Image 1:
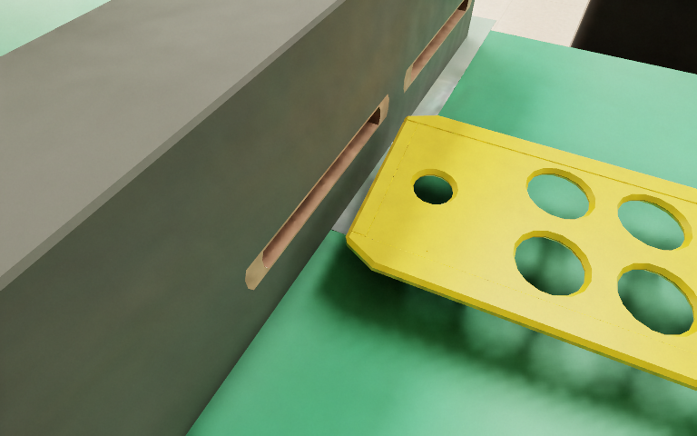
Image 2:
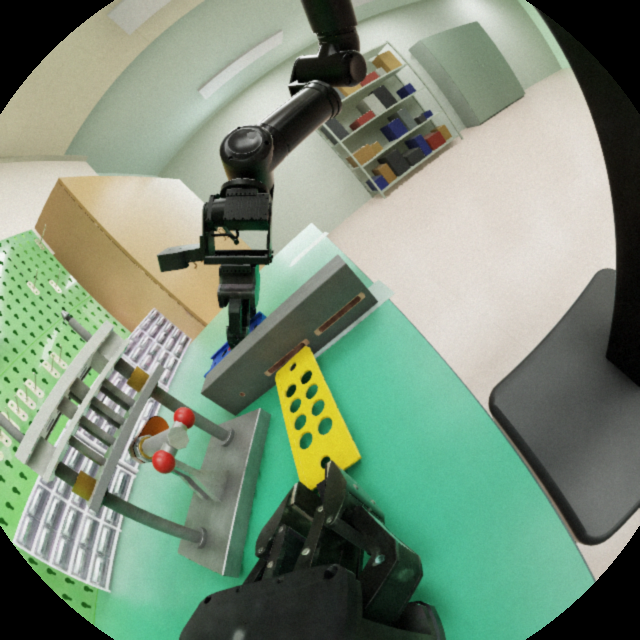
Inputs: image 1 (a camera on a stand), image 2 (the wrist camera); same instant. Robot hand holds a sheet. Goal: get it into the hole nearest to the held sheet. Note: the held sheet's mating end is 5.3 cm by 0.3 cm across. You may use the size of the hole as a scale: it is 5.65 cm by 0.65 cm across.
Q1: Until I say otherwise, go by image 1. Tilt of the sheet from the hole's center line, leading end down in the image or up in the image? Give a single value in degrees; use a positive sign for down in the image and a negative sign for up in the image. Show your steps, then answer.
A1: Leading end at (378, 172)
50 mm back along its center line: (588, 239)
If it were straight, that would be at (593, 248)
The difference has a component of 8.4 px up in the image
At about 4.66 px/mm, that's 8.4 / 4.66 = 1.8 mm
Its back end leans asin(1.8 / 50) = 2° that way, so its leading end points down in the image
Answer: 2
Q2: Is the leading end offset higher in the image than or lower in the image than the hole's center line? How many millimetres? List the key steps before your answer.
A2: Leading end at (378, 172), hole at (330, 177)
Gap along the axis ≈ 9.6 mm
Pushed straight in, it lands at (344, 159)
Its miss has a component of 21.3 px up in the image
Scale that way ≈ 4.01 px/mm
Offset = 21.3 / 4.01 = 5.3 mm
Answer: Higher, 5.3 mm
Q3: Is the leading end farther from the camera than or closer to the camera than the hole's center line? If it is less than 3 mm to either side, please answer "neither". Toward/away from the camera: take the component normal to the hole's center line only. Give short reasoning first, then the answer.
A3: Image 1: leading end at (378, 172), hole at (330, 177)
Image 2: leading end at (291, 359), hole at (286, 358)
Let g be the gap along the axis, d the offset away from image 1's camera, and s the offset downward in image 1
s ≈ -5.3 mm
In image 1 it looks 10.6 mm out along the axis: 0.92 g + 0.38 d + 0.01 s = 10.6
In image 2 it looks 5.2 mm across the axis (right is positive): 0.99 d - 0.11 s = 5.2
Solving: g = 9.7 mm, d = 4.7 mm
Answer: Farther
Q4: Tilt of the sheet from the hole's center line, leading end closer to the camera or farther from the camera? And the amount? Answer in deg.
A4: Closer, 7 deg
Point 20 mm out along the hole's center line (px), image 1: (405, 205)
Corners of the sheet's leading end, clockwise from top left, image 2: (275, 372), (305, 345), (307, 346), (277, 373)
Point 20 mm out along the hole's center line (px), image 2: (286, 369)
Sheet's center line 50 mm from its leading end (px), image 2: (300, 389)
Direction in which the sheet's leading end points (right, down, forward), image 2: [-0.27, -0.43, 0.86]
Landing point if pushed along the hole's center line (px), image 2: (290, 354)
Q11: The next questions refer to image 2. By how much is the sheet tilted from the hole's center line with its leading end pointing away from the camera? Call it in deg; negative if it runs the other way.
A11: 1
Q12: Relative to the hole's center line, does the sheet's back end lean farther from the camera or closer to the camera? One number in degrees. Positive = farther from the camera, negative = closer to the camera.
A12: -1
